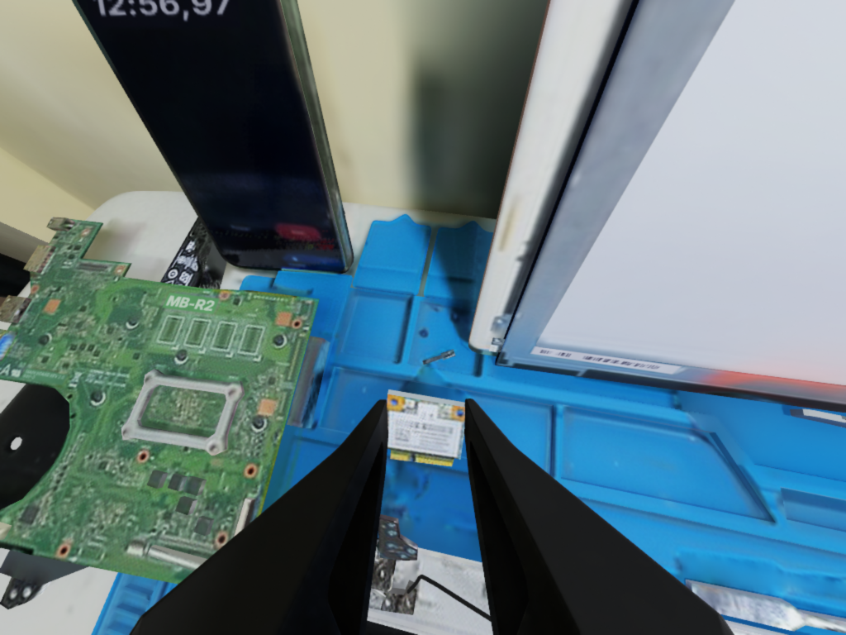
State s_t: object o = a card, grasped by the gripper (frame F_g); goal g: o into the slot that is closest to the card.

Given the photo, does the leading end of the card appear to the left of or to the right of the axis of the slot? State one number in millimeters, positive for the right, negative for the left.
-2
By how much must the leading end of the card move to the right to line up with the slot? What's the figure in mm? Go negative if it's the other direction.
+2
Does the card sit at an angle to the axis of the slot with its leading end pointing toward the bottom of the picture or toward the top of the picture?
Up
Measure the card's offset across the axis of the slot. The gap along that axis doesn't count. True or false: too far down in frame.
True
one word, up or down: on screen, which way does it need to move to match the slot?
up
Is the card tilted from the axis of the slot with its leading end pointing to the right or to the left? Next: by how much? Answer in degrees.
Hard to tell from this view: probably between 31° left and 2° right. I'd look again from closer, or from another side.
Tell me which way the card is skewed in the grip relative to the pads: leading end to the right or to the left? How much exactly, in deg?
Hard to tell from this view: somewhere between 18° left and 11° right. A closer look or another angle would help.
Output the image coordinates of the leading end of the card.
[424, 426]
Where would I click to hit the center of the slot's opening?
[432, 416]
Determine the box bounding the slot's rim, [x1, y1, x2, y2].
[316, 366, 554, 477]
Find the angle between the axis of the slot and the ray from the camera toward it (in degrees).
3°
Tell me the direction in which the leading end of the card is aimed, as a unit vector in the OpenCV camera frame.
[0.01, -0.27, 0.96]
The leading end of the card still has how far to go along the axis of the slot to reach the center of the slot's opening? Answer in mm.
Unclear from nearly end-on: probably 15 to 30 mm. A look from the side would help.
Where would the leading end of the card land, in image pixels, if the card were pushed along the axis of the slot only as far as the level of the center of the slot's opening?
[427, 425]
